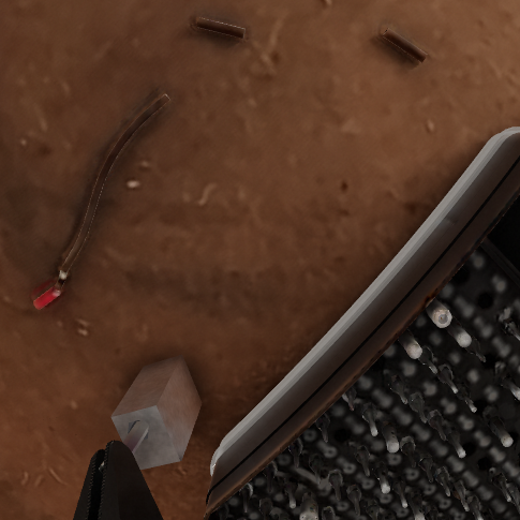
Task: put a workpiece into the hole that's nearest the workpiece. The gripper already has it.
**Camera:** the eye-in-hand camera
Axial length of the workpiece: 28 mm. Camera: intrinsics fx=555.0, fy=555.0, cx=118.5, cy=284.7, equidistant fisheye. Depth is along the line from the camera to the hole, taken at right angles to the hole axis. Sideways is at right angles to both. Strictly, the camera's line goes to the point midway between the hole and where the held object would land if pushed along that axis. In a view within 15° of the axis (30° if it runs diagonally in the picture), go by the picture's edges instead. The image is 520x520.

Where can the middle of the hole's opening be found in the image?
(138, 430)
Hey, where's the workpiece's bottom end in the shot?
(142, 426)
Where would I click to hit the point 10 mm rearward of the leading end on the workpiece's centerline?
(132, 442)
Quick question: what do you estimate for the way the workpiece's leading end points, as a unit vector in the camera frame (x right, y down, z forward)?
[0.34, -0.23, 0.91]
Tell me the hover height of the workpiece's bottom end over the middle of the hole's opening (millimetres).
2.9
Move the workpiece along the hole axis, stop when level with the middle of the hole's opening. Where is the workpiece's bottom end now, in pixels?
(144, 421)
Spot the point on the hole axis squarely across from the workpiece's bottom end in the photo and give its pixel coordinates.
(135, 435)
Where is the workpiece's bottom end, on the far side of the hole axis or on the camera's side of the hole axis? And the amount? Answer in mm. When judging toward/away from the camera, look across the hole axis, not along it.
4.1 mm to the camera's side
